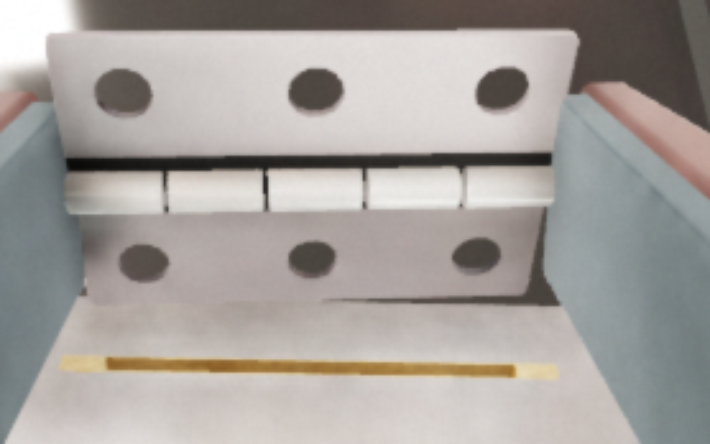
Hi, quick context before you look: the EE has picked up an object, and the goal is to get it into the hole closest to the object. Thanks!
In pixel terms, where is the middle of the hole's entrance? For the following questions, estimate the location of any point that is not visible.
[311, 367]

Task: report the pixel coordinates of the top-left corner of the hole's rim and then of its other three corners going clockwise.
[105, 357], [515, 364], [517, 377], [102, 370]

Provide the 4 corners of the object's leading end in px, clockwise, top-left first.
[90, 299], [524, 288], [526, 295], [89, 306]

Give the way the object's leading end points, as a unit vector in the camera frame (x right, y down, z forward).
[-0.04, 0.74, 0.67]

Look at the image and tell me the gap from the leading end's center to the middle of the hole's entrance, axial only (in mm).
12.3 mm

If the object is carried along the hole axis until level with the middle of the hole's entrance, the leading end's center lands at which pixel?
[309, 365]

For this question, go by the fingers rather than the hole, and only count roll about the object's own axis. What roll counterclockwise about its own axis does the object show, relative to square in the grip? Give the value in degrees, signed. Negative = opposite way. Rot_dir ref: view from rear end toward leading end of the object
+2

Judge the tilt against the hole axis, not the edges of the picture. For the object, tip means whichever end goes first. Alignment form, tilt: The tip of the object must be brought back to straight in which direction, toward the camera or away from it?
The tip must be brought back 4° away from the camera.

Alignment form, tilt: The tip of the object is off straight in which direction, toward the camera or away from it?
The tip is off straight by 4° toward the camera.

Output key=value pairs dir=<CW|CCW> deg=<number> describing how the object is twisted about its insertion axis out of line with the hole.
dir=CCW deg=4
